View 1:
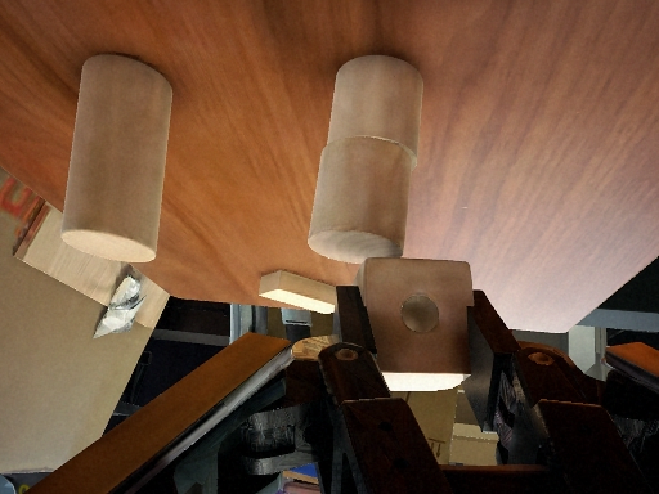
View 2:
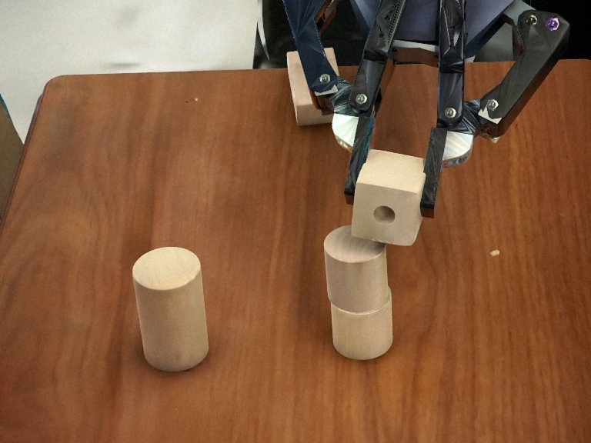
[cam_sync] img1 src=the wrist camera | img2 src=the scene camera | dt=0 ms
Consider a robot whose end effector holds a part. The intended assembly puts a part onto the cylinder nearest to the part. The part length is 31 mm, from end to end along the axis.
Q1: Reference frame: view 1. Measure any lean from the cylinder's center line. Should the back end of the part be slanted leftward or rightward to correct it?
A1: It should be slanted leftward.

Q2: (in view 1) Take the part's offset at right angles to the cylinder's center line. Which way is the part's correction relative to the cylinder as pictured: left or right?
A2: Left

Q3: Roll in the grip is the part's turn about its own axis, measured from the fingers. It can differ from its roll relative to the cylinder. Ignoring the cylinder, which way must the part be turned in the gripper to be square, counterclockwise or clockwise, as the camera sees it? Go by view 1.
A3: It must be turned counterclockwise in the gripper.

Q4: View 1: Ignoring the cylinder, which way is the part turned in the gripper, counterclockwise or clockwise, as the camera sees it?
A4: It's turned clockwise in the gripper.

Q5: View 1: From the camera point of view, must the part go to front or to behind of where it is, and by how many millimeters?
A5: To behind, 3.7 mm

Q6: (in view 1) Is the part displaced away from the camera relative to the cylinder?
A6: No

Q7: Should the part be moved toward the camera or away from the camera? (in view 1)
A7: away from the camera

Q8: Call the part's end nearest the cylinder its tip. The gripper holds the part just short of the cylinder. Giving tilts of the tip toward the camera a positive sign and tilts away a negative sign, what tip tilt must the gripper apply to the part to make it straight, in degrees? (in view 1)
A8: +1.9°

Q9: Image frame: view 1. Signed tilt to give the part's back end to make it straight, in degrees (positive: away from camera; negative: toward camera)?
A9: +1.9°

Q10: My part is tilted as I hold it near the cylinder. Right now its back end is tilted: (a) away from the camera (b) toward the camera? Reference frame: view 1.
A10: b
